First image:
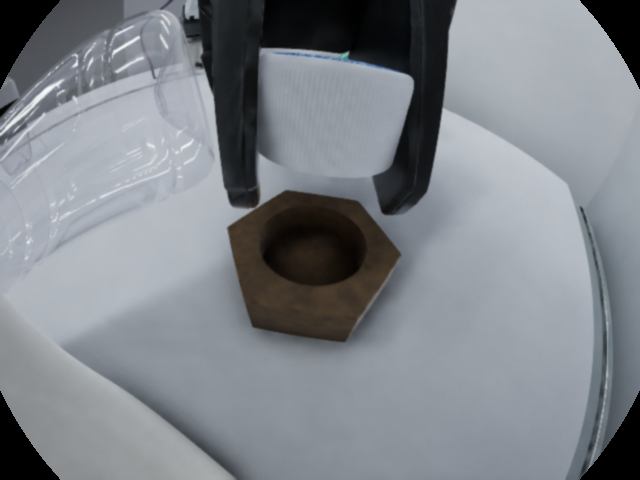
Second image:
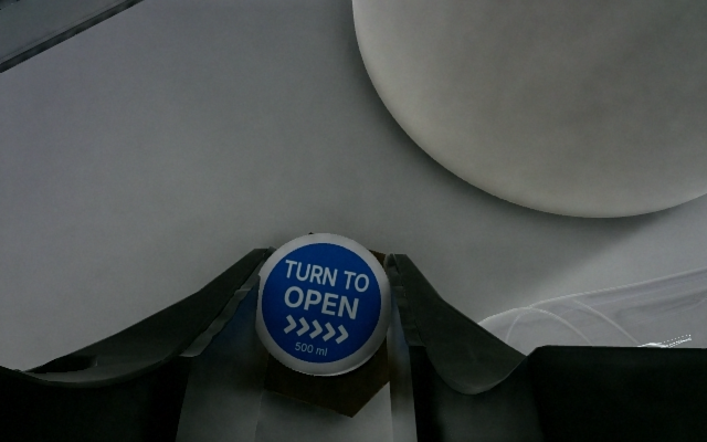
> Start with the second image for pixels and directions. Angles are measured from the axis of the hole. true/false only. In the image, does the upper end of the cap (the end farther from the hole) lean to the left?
true

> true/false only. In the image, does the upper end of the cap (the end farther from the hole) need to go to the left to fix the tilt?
false

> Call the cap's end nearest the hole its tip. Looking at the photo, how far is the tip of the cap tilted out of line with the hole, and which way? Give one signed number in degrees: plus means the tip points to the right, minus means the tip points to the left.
2°
